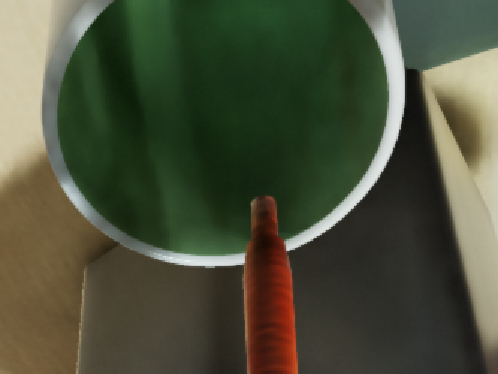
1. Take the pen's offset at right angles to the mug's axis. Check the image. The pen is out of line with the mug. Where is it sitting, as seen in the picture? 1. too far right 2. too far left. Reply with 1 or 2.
1

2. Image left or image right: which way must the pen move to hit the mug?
Image left

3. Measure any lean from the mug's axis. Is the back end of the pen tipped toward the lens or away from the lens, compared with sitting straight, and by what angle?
Away from the lens, 8°

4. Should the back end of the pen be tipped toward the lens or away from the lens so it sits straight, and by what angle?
Toward the lens, 8°

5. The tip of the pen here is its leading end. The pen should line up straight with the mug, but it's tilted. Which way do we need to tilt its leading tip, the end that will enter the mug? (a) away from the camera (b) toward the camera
a

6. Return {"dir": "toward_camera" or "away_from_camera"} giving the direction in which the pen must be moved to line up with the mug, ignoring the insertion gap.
{"dir": "toward_camera"}

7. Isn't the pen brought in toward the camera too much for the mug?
No
